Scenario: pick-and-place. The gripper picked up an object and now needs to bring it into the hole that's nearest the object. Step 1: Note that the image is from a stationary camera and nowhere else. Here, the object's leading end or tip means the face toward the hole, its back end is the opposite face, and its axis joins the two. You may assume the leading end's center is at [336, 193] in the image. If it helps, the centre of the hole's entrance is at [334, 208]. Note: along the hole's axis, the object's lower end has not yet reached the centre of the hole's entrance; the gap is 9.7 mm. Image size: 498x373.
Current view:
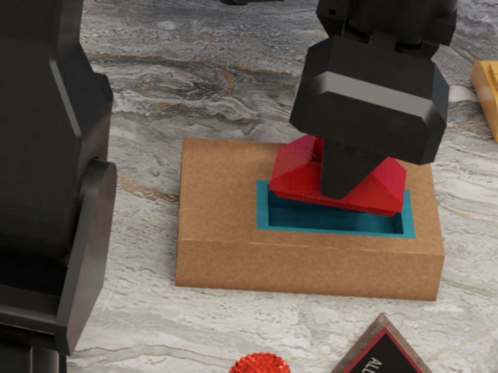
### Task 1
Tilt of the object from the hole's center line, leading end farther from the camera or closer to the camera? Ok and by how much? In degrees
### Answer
Closer, 5.5 degrees
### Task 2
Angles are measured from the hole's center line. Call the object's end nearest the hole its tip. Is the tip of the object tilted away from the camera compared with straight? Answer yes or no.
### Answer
no
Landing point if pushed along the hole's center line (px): [334, 209]
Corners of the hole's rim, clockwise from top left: [267, 184], [398, 192], [403, 234], [268, 226]
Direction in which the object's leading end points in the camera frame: [-0.12, 0.84, 0.53]
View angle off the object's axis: 58.4 degrees
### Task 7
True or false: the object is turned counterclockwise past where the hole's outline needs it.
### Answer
False
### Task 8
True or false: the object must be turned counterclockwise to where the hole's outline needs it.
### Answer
True
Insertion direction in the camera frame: [-0.08, 0.79, 0.60]
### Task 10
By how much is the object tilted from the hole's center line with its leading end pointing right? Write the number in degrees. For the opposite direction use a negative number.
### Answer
-1.4
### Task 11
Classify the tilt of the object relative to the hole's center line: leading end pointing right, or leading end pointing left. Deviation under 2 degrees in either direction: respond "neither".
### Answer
neither
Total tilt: 5.7 degrees
